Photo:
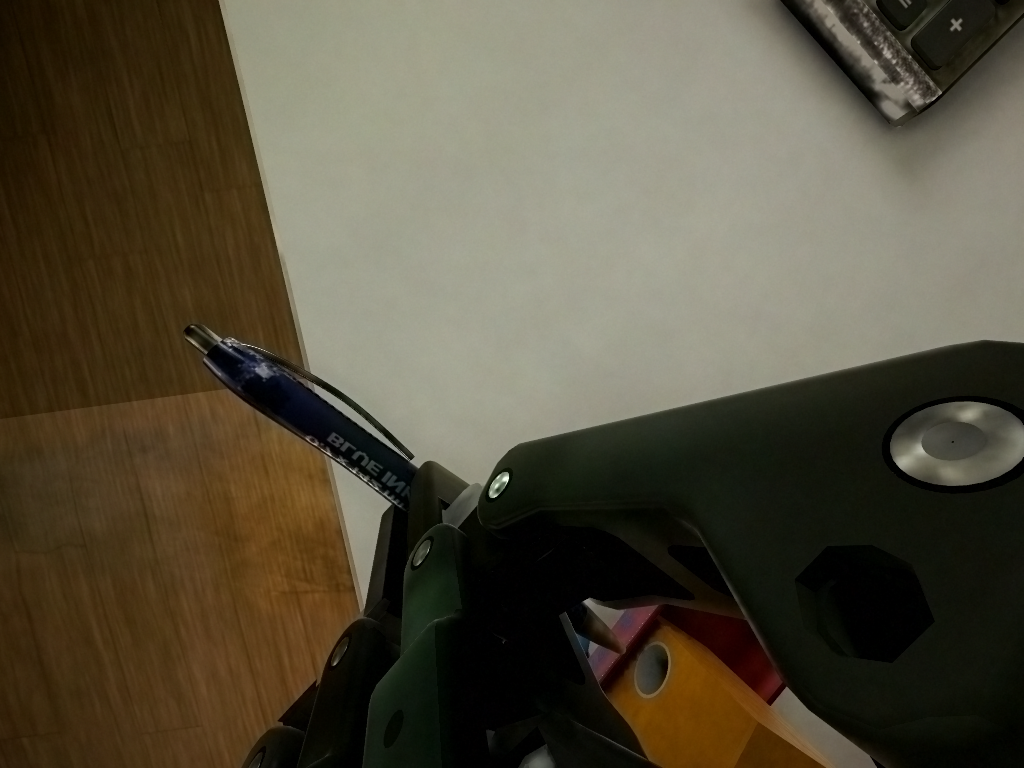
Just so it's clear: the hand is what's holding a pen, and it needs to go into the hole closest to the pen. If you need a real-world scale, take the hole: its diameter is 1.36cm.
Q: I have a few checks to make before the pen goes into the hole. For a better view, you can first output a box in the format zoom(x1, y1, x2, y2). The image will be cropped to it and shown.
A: zoom(510, 570, 680, 740)
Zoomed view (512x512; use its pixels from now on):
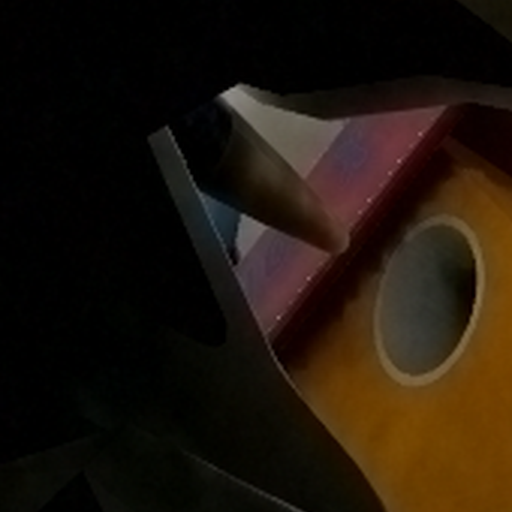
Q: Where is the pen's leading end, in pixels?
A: (340, 242)
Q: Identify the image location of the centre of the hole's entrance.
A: (427, 297)
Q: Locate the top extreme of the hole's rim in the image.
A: (455, 227)
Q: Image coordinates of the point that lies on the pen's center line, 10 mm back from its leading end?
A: (267, 187)
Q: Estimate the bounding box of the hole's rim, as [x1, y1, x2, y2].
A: [380, 224, 477, 375]
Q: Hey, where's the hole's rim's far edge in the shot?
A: (389, 272)
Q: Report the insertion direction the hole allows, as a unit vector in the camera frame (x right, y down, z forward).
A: [0.81, 0.58, 0.06]
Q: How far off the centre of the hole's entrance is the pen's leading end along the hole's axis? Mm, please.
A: 9.4 mm
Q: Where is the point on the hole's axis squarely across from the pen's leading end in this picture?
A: (349, 245)
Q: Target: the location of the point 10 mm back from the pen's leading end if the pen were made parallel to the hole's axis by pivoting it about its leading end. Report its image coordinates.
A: (258, 186)
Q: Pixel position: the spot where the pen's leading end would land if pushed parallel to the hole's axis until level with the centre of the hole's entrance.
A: (417, 293)
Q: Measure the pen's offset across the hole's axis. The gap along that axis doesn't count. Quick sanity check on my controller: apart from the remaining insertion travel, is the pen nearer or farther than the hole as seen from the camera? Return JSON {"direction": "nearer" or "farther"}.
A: {"direction": "farther"}
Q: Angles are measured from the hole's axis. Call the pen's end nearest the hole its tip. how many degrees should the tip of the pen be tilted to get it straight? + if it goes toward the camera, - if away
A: +7.9°
